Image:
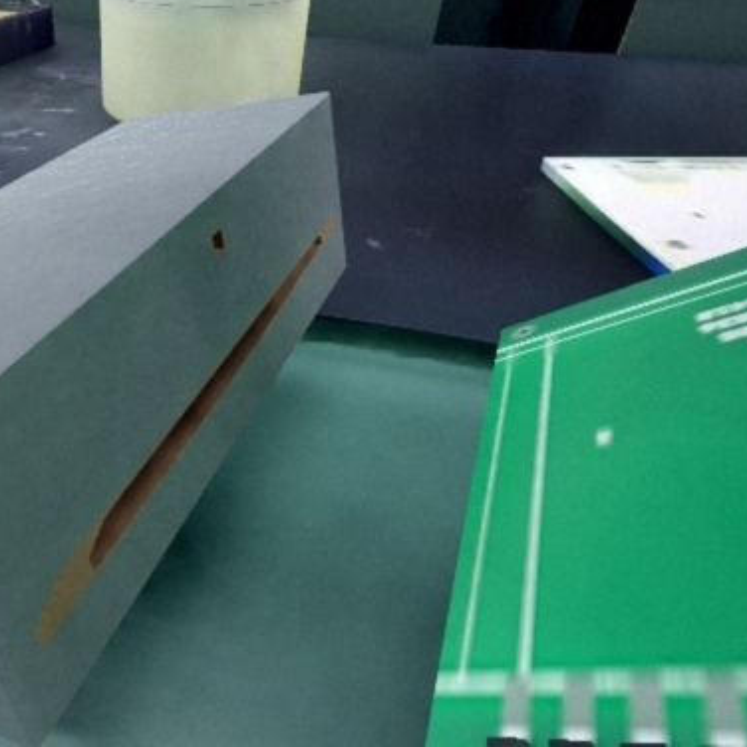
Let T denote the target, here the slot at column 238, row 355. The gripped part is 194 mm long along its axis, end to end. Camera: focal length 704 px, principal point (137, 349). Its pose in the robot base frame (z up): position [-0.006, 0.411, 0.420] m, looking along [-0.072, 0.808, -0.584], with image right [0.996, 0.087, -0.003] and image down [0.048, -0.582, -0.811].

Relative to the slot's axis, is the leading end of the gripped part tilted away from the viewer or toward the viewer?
Away
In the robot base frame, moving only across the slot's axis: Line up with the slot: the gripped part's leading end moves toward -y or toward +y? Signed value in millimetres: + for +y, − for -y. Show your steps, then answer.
Move toward the bottom of the picture ≈ -15.3 mm, along [-0.06, -0.64, -0.76]
Move away from the viewer ≈ -1.6 mm, along [0.46, 0.66, -0.59]
y: -15.3 × -0.64 + -1.6 × 0.66 = 8.7 mm
Final answer: 8.7
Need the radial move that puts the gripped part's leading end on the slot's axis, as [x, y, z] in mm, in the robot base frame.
[0.1, 8.7, 12.7]
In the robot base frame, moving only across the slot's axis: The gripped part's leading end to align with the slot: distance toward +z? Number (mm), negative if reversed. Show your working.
Move toward the bottom of the picture ≈ -15.3 mm, along [-0.06, -0.64, -0.76]
Move away from the viewer ≈ -1.6 mm, along [0.46, 0.66, -0.59]
z: -15.3 × -0.76 + -1.6 × -0.59 = 12.6 mm
Final answer: 12.6
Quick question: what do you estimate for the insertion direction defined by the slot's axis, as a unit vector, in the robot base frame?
[-0.89, 0.38, -0.26]
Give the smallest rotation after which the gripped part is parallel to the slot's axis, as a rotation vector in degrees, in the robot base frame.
[10, 23, -1]
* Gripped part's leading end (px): (473, 499)
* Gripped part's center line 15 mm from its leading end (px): (614, 474)
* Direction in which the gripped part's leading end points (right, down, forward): [-0.68, 0.31, 0.66]
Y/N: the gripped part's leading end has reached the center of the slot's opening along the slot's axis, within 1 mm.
No
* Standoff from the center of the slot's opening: 31.3 mm
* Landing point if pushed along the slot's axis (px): (232, 462)
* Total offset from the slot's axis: 15.4 mm
